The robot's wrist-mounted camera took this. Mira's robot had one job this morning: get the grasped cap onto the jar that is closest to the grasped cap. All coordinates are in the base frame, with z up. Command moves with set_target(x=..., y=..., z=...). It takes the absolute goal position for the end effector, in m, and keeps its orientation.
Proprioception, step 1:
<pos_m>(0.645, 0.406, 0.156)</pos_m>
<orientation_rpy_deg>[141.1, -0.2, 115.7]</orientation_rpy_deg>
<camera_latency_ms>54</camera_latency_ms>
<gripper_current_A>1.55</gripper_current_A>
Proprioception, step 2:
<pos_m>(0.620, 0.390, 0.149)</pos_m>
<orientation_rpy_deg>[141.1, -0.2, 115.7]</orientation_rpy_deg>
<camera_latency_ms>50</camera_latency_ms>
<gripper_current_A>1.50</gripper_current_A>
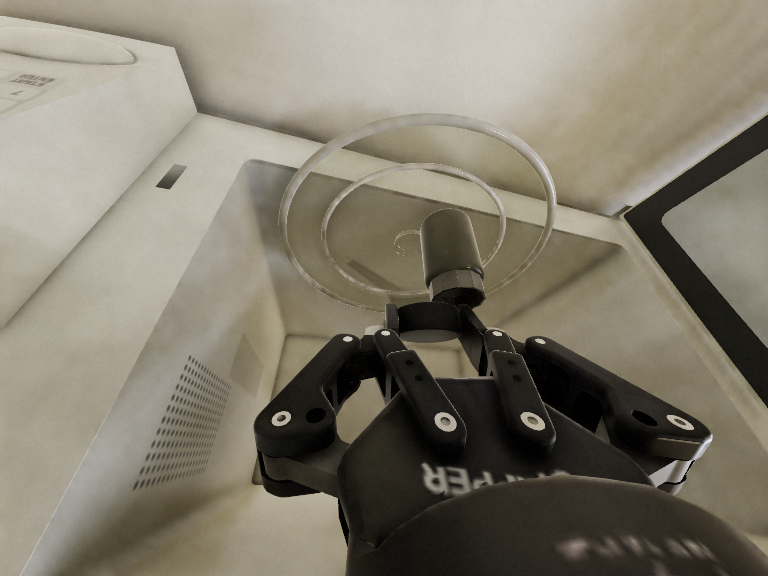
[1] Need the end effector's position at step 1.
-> (0.645, 0.406, 0.156)
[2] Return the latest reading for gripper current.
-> 1.50 A
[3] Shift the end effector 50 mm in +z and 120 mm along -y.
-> set_target(x=0.620, y=0.270, z=0.199)
